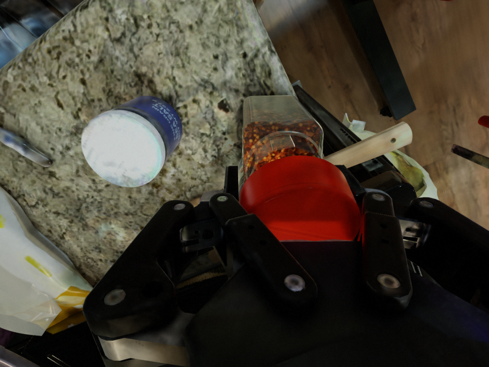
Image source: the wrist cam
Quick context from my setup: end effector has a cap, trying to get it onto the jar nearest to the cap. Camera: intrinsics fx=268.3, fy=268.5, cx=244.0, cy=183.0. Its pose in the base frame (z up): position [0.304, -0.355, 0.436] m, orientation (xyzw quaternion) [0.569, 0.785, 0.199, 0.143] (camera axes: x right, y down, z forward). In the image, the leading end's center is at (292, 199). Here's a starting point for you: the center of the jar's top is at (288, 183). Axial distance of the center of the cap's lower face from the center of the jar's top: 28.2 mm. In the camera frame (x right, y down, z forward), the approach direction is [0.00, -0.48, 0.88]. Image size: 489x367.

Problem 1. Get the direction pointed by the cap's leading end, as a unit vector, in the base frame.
[-0.19, -0.07, -0.98]
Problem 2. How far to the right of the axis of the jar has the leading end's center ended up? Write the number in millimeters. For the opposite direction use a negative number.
-0.3
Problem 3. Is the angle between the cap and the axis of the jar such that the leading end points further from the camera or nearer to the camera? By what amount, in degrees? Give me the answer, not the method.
nearer, 11°
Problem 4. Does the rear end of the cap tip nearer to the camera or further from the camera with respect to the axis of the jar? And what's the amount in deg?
further, 11°
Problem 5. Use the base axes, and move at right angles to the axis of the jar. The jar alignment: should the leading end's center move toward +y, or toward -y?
+y
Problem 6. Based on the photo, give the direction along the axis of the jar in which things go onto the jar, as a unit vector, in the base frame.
[0.00, 0.00, -1.00]
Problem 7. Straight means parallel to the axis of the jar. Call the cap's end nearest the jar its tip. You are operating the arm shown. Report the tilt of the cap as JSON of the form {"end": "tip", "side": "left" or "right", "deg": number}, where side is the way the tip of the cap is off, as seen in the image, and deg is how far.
{"end": "tip", "side": "right", "deg": 4}
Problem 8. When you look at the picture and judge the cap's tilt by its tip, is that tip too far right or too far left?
The tip is too far right.
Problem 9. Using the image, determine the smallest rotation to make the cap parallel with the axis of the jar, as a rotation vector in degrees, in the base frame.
[4, -11, 0]
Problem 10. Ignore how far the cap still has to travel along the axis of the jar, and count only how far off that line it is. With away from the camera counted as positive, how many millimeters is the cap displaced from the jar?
-5.6 mm
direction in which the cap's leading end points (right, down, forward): [-0.01, -0.65, 0.76]
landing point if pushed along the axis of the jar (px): (285, 175)
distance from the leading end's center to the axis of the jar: 5.6 mm
